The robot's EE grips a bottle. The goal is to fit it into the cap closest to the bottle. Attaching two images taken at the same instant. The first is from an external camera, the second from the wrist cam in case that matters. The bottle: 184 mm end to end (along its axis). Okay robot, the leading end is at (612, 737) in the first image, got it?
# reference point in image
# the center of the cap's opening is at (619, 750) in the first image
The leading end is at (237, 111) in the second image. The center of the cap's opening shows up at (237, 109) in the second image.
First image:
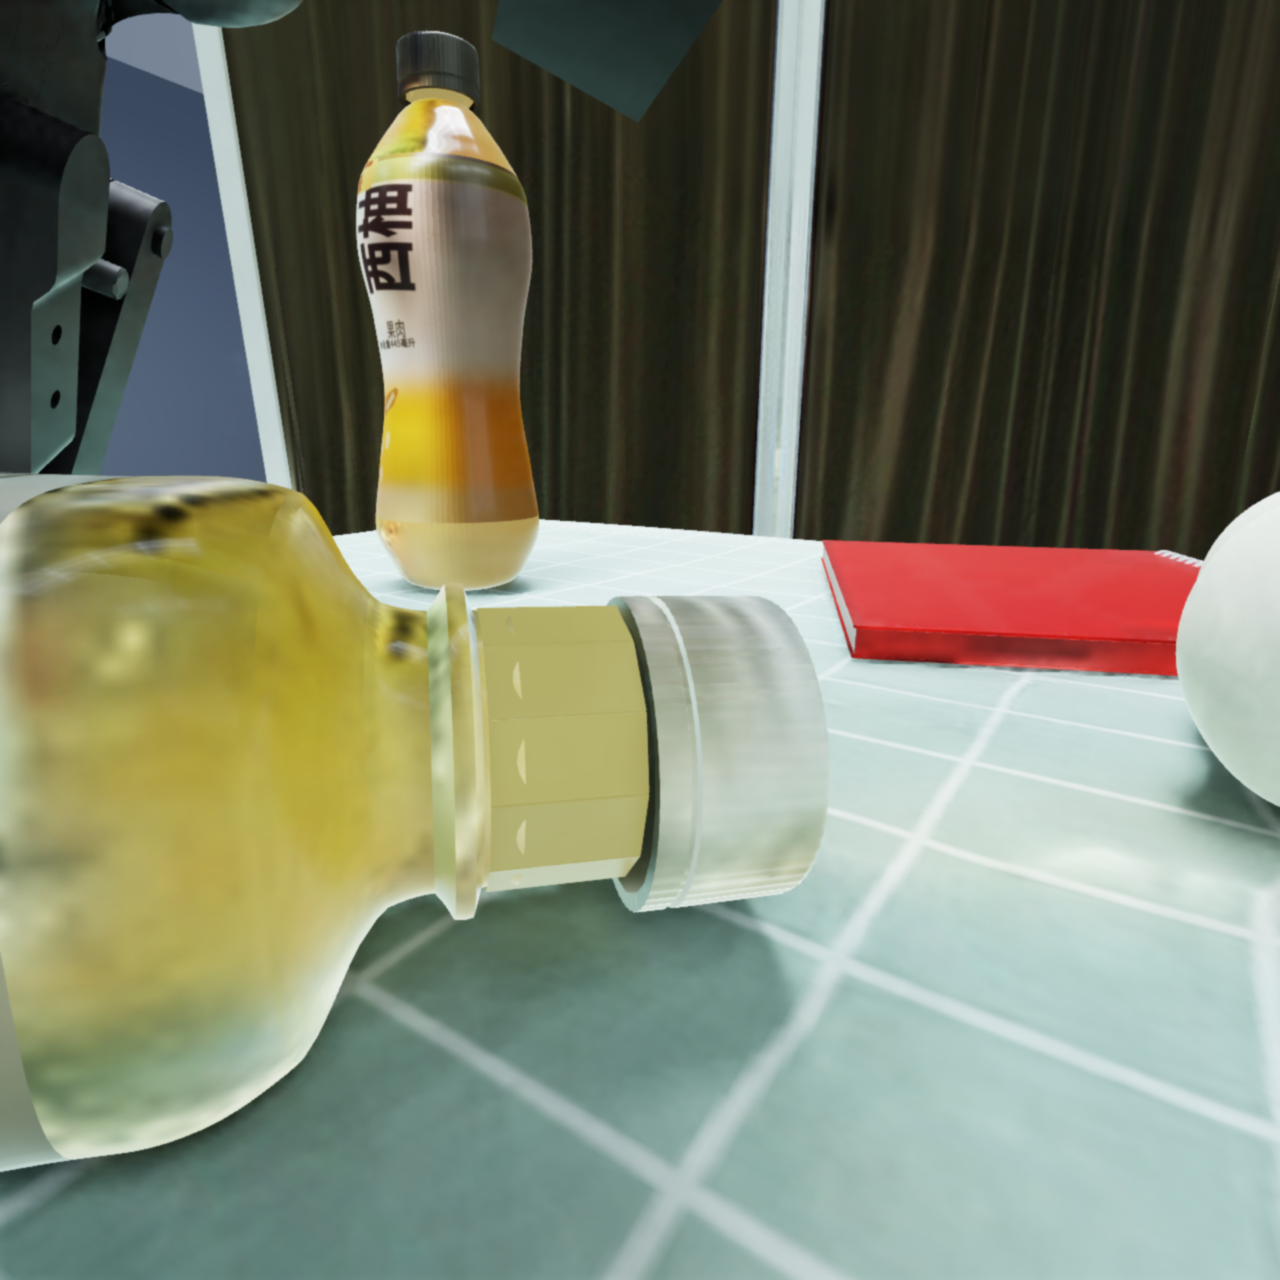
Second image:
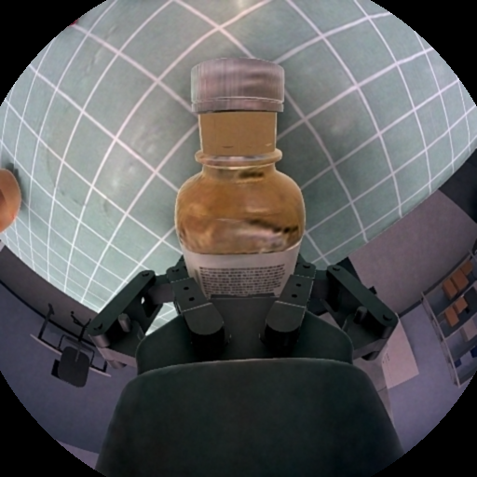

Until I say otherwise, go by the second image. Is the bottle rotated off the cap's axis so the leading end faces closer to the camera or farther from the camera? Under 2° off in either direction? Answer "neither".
neither

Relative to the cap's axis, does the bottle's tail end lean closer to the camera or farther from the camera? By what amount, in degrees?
0°

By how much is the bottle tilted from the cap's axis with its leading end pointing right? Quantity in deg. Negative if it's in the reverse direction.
-1

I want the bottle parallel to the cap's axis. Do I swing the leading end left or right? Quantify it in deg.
1° right

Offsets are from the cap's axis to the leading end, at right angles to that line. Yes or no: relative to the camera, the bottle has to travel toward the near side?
No

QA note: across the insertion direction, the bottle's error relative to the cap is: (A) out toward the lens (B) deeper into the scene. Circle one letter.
A

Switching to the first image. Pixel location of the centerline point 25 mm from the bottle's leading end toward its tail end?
(418, 749)

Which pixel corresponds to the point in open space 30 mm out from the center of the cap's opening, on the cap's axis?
(385, 765)

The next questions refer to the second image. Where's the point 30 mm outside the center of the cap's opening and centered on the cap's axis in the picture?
(237, 168)

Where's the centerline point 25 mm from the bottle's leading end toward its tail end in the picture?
(238, 161)

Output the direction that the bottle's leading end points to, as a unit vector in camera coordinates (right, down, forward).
[-0.02, -0.78, -0.62]

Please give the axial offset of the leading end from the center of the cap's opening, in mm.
0.9

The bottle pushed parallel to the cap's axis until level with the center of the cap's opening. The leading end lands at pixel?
(237, 109)

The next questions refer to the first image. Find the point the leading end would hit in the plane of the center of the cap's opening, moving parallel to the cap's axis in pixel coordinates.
(619, 736)
